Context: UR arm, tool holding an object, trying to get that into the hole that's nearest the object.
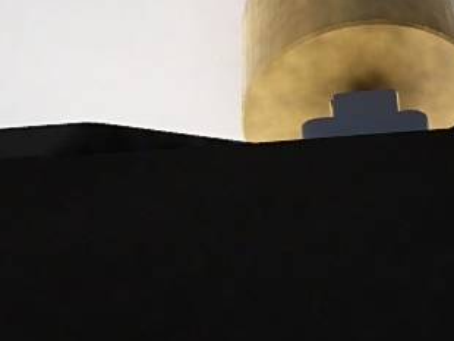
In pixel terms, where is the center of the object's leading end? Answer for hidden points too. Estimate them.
[366, 109]

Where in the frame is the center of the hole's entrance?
[366, 119]

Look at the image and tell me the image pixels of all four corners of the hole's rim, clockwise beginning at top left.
[328, 100], [397, 89], [403, 137], [336, 147]

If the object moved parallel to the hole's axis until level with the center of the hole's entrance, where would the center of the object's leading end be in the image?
[365, 101]

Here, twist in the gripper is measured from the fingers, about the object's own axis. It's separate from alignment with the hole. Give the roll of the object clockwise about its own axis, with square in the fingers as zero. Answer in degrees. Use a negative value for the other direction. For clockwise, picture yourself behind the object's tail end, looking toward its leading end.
-0.7

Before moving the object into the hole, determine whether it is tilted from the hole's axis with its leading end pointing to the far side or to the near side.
Near side

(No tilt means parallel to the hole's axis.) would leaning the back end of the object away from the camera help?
no

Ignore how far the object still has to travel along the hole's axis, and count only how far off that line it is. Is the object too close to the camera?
Yes.
